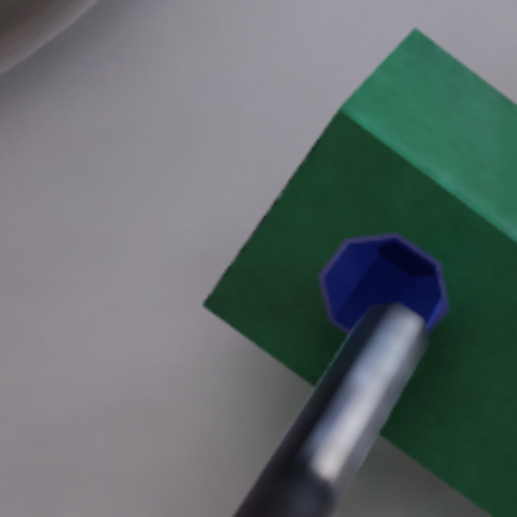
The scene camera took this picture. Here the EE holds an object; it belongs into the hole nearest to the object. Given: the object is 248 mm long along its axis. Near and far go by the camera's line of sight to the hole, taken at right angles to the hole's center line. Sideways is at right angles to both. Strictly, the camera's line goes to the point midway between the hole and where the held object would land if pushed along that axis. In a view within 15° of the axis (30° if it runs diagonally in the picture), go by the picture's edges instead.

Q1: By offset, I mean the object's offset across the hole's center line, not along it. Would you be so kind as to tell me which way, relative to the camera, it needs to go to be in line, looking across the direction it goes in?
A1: Toward the camera
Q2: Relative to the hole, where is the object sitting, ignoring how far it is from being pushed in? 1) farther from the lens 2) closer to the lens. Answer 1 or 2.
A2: 1
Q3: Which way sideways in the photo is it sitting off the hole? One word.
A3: right
